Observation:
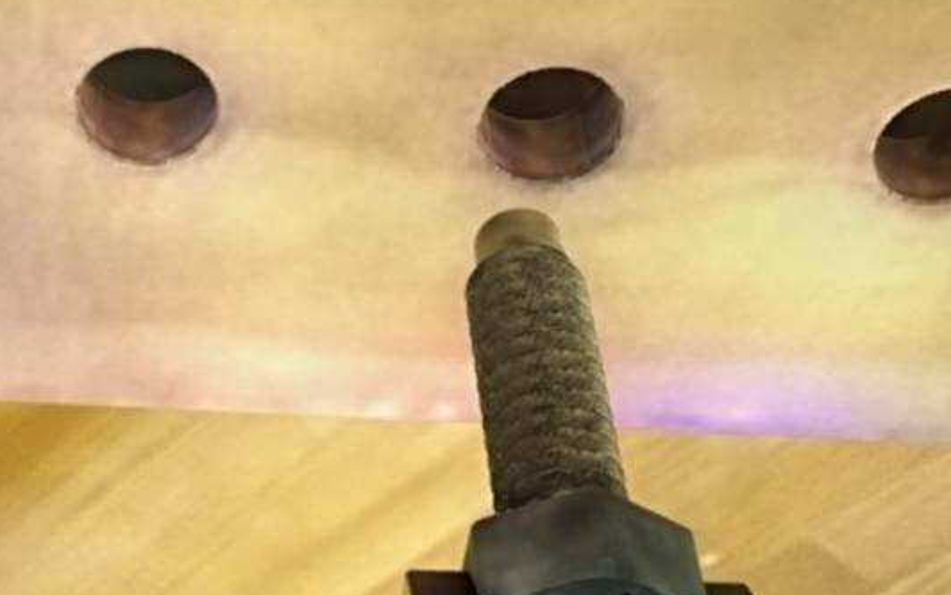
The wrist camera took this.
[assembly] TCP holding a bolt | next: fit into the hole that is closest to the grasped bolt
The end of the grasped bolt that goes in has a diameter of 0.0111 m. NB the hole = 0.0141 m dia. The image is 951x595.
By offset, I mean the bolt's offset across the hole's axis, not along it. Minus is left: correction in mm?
5.0 mm
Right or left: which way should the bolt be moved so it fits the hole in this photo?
right
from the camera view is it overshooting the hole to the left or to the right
to the left
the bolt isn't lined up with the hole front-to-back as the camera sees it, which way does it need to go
forward, toward the camera
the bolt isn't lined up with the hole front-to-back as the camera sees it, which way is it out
back, away from the camera
